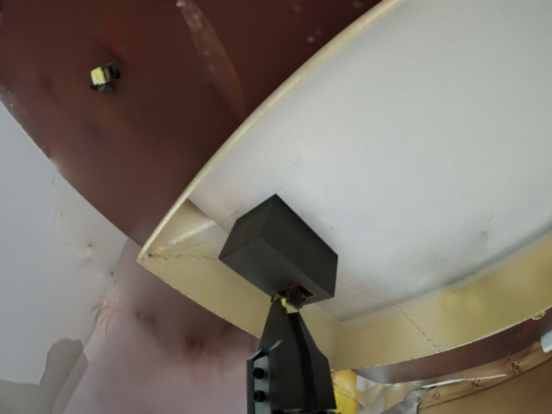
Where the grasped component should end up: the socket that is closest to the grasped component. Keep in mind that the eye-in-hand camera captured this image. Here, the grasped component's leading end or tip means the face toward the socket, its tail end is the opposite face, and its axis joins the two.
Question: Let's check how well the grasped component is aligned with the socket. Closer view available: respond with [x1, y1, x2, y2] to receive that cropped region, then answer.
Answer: [250, 230, 350, 330]
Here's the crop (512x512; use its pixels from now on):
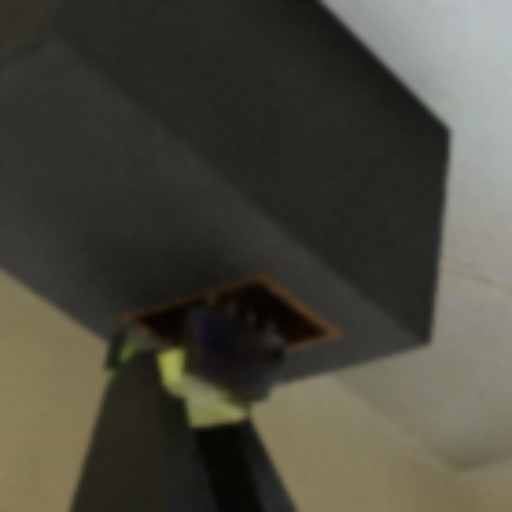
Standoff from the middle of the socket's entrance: 1 mm
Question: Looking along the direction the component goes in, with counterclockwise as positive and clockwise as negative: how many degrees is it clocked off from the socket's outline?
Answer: 8.1°
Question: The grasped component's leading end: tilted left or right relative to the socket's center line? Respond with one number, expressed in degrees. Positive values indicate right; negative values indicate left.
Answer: -0.9
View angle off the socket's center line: 60.6 deg
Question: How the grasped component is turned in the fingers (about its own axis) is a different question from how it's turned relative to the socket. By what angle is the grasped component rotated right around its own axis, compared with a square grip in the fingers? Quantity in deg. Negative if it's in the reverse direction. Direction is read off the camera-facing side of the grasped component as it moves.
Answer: -5.2
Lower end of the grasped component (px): [200, 321]
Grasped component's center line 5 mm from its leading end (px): [191, 365]
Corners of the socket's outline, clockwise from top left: [133, 318], [257, 280], [329, 334], [205, 368]
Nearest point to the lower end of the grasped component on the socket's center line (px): [227, 338]
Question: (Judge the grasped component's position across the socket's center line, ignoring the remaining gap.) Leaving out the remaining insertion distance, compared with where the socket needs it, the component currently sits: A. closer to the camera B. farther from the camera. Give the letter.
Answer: A
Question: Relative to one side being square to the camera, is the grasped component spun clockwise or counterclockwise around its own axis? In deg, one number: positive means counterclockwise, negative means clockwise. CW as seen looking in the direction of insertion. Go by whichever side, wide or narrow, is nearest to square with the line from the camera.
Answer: -33.8
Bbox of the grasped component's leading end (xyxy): [129, 292, 275, 347]
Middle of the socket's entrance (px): [230, 327]
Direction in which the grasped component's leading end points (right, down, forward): [0.21, -0.74, 0.64]
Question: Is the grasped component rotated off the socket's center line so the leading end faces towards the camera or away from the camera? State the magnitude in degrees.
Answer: 7.7 deg towards
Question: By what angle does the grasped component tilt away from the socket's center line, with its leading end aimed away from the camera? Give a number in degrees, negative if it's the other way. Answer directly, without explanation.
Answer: -7.7
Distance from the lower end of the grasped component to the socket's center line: 4 mm
